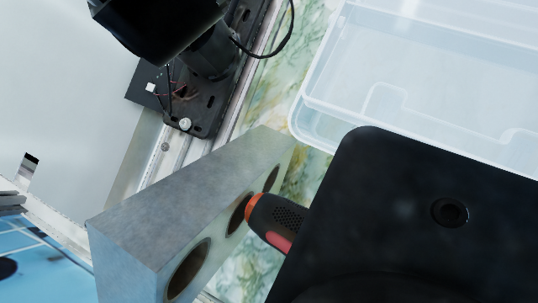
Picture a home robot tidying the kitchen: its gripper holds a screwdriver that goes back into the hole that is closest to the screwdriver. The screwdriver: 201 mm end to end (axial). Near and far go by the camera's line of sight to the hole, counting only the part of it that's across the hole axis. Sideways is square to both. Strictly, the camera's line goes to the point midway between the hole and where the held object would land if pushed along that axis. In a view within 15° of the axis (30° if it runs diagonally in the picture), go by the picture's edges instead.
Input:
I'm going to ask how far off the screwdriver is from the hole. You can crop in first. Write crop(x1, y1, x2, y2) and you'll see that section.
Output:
crop(200, 120, 330, 250)
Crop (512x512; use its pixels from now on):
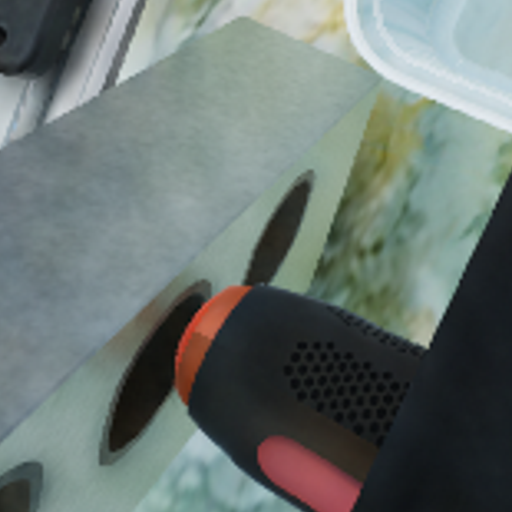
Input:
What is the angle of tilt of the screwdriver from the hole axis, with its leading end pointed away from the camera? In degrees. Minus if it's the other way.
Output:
+1
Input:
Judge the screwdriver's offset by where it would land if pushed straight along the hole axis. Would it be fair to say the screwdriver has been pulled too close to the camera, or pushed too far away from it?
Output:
pulled
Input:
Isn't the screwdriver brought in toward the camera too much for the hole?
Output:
Yes
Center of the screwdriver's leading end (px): (192, 329)
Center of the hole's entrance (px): (158, 370)
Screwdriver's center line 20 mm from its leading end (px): (301, 392)
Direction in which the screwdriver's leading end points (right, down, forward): [-0.86, -0.42, 0.28]
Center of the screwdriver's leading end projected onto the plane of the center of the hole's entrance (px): (164, 314)
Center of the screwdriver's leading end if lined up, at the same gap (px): (184, 386)
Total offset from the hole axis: 16 mm
